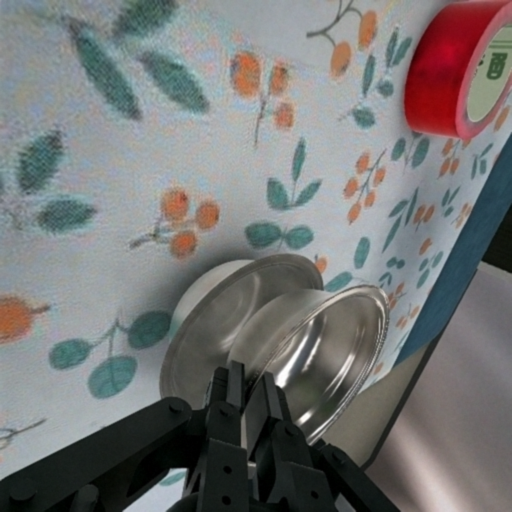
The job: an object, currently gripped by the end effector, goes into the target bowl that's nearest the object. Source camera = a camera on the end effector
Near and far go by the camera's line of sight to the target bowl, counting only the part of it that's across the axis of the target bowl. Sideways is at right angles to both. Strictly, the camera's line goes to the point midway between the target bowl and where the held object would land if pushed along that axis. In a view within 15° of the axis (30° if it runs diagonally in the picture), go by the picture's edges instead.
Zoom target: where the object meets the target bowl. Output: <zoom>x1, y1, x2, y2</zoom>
<zoom>80, 190, 350, 460</zoom>
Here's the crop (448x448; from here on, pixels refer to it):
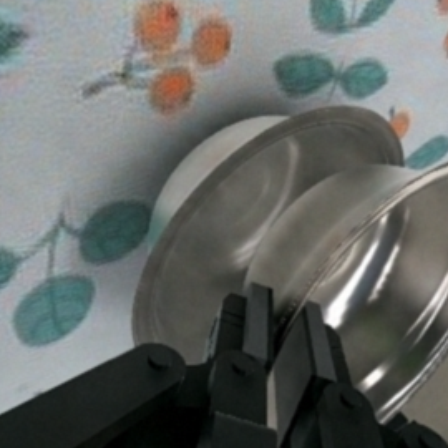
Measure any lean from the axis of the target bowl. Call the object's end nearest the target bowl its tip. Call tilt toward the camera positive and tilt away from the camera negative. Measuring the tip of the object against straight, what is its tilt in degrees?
-1.9°
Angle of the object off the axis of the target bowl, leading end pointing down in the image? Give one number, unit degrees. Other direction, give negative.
1.3
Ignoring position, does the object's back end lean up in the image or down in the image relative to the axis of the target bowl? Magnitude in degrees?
1.3° up
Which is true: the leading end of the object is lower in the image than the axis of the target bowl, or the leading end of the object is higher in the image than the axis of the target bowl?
Higher
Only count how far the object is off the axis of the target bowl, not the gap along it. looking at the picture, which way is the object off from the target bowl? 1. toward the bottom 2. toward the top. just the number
2
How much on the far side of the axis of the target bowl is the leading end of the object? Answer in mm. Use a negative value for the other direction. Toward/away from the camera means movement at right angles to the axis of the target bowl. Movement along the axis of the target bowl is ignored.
7.2
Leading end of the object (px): (318, 249)
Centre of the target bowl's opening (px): (289, 252)
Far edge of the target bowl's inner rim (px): (337, 297)
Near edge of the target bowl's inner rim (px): (217, 185)
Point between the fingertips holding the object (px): (273, 332)
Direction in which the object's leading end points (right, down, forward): [-0.61, -0.41, 0.68]
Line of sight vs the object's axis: 58.4°
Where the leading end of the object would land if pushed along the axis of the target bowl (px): (311, 242)
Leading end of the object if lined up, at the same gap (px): (296, 260)
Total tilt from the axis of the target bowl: 2.3°
